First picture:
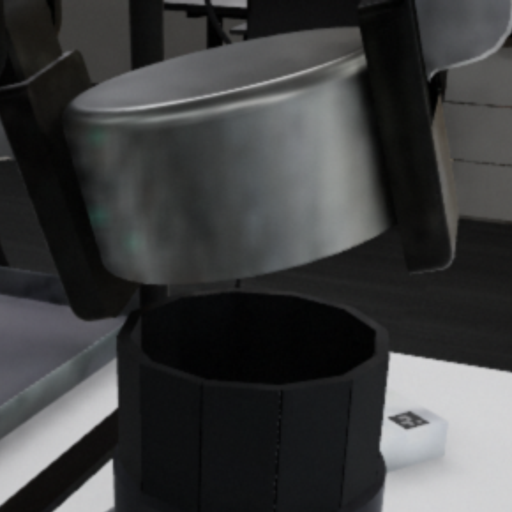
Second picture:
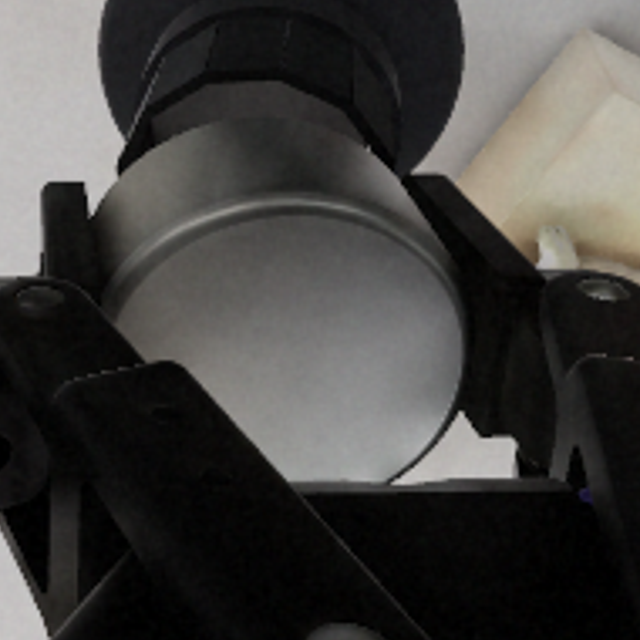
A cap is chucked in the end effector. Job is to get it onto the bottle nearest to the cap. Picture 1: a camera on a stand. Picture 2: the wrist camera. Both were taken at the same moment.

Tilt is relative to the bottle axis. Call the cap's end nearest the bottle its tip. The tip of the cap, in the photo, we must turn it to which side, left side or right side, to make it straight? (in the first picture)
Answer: left
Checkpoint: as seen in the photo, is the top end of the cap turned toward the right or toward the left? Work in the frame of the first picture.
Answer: left
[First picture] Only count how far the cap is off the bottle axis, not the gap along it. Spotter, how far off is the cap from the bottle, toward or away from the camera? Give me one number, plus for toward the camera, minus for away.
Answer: -3.8 mm
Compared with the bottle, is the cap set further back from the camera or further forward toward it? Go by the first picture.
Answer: Further back
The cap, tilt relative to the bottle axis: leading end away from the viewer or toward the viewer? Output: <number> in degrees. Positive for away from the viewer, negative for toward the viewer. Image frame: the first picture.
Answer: 1
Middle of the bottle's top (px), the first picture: x=254, y=332
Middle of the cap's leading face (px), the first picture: x=258, y=223
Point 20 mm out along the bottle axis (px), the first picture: x=259, y=209
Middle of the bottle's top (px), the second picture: x=253, y=195
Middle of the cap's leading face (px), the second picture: x=249, y=275
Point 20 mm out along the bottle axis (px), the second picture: x=243, y=265
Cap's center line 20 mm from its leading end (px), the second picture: x=274, y=355
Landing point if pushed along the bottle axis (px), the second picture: x=257, y=216
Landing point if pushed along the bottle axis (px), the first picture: x=254, y=323
